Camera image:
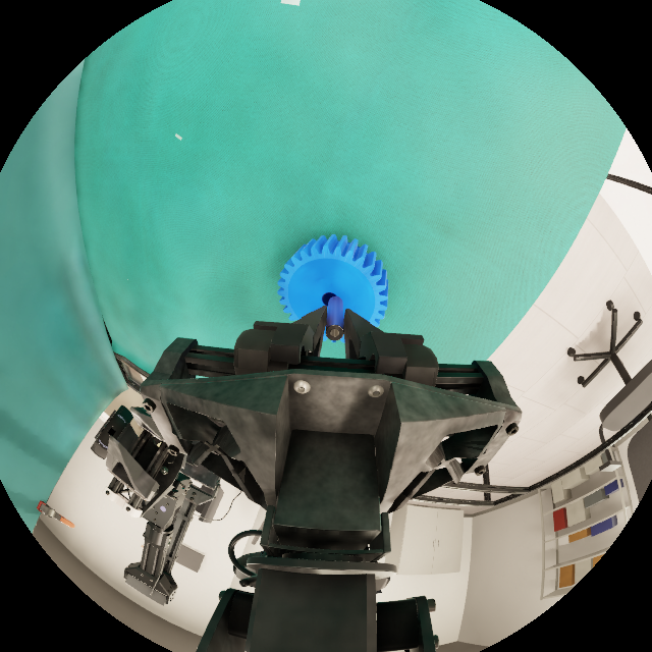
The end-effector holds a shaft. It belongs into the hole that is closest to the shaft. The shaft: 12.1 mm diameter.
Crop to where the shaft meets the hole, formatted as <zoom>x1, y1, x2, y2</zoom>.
<zoom>280, 270, 390, 380</zoom>
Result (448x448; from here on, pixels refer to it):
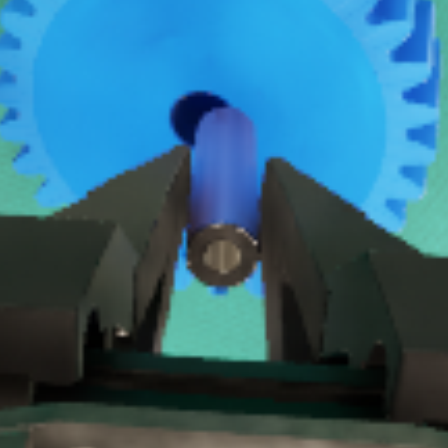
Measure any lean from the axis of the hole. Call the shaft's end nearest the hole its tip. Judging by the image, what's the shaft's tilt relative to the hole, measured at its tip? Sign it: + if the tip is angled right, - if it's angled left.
-7°
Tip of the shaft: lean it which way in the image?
Right
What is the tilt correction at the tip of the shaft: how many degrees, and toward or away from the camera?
14° toward the camera
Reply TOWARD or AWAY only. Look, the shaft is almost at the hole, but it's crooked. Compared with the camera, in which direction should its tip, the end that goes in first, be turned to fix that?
TOWARD
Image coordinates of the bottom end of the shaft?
[226, 133]
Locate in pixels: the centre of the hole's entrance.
[203, 122]
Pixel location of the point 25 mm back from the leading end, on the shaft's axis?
[224, 183]
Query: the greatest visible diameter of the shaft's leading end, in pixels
58
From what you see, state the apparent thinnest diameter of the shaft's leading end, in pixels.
54
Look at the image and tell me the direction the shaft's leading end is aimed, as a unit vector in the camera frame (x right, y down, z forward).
[0.05, -0.45, 0.89]
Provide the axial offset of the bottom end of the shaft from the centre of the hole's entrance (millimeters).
3.0
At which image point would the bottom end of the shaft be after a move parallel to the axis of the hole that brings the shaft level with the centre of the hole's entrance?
[229, 126]
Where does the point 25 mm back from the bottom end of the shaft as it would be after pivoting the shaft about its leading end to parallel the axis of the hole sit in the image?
[199, 204]
